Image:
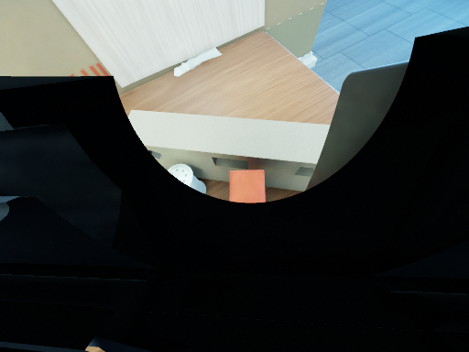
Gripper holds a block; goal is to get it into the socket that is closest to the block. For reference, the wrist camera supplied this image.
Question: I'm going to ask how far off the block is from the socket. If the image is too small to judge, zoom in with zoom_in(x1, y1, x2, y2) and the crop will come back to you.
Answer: zoom_in(170, 130, 310, 270)
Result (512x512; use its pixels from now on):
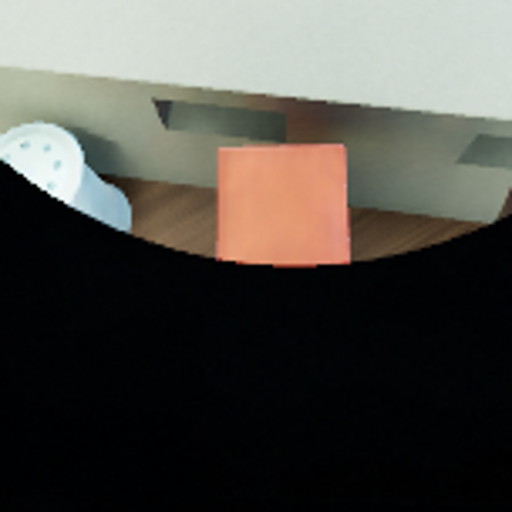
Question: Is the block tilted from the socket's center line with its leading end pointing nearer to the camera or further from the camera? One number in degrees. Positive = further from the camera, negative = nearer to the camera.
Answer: -10
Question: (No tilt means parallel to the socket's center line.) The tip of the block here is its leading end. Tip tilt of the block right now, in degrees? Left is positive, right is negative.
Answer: +10°
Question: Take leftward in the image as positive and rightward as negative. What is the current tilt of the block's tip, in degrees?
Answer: 10°
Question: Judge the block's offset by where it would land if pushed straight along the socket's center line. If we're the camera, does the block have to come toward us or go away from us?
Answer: away from us
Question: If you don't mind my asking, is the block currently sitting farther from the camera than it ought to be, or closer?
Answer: closer
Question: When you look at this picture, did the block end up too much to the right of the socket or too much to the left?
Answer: right
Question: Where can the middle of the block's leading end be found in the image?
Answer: (280, 151)
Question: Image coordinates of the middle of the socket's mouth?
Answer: (221, 121)
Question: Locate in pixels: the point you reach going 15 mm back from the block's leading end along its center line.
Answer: (281, 215)
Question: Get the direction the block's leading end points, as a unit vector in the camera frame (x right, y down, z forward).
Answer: [-0.01, -0.99, 0.17]
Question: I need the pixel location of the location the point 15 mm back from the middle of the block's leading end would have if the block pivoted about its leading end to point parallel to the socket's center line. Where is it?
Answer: (272, 212)
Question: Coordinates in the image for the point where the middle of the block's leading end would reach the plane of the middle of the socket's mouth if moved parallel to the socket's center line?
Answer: (285, 118)
